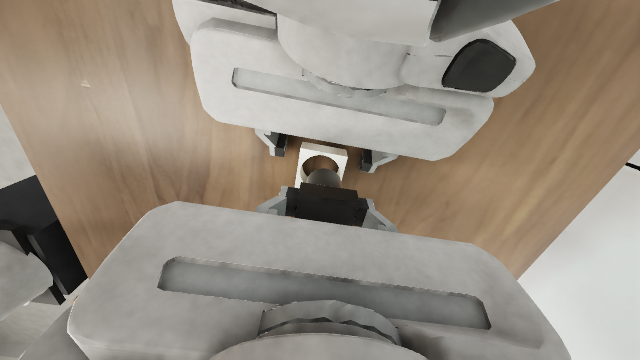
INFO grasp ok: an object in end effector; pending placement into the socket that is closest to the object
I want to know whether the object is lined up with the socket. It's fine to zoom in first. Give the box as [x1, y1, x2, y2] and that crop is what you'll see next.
[270, 110, 400, 240]
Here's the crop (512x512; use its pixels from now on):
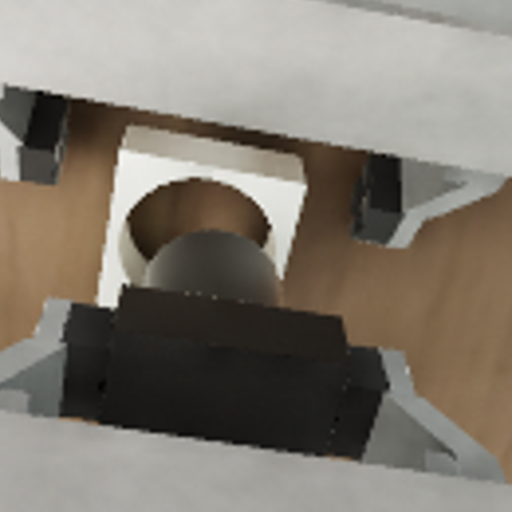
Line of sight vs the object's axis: 31°
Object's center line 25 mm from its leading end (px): [210, 343]
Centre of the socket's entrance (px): [196, 250]
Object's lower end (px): [212, 289]
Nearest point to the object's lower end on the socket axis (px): [196, 256]
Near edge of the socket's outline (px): [199, 177]
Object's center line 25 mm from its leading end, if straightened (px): [210, 341]
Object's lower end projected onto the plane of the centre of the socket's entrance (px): [212, 282]
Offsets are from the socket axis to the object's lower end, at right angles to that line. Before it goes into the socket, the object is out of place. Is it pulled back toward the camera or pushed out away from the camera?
Pushed out
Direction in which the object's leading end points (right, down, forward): [0.03, -0.50, 0.86]
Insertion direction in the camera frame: [0.03, -0.49, 0.87]
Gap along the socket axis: 3.3 mm
